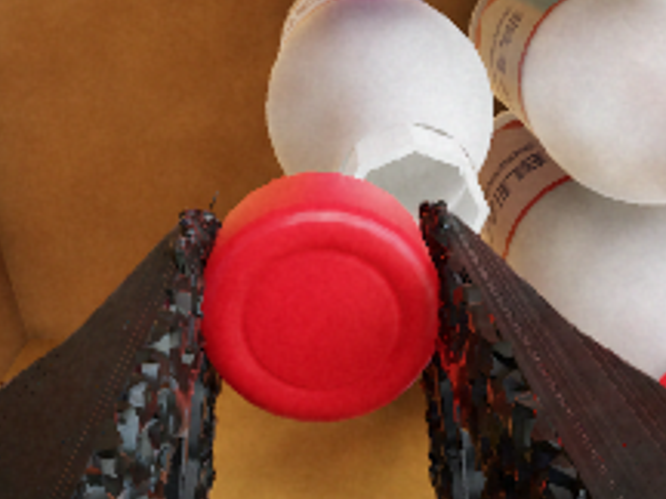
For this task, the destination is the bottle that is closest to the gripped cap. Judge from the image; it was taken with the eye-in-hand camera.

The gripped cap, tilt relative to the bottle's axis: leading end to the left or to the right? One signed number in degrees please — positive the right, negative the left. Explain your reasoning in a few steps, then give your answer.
Leading end at (319, 279)
10 mm back along its center line: (320, 309)
If it were straight, that would be at (319, 317)
The difference has a component of 1.8 px to the right
At about 8.44 px/mm, that's 1.8 / 8.44 = 0.2 mm
Its tail end leans asin(0.2 / 10) = 1° that way, so its leading end points to the left
Answer: -1

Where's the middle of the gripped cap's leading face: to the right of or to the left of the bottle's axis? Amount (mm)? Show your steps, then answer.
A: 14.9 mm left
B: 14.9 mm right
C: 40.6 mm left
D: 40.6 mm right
Leading end at (319, 279), bottle at (414, 214)
Gap along the axis ≈ 21.1 mm
Pushed straight on, it lands at (318, 217)
Its miss has a component of 95.1 px to the left
Scale that way ≈ 6.4 px/mm
Offset = 95.1 / 6.4 = 14.9 mm
Answer: A
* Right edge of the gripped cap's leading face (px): (430, 259)
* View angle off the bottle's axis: 24°
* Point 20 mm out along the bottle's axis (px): (432, 271)
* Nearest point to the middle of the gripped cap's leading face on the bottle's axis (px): (433, 275)
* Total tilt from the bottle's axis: 6°
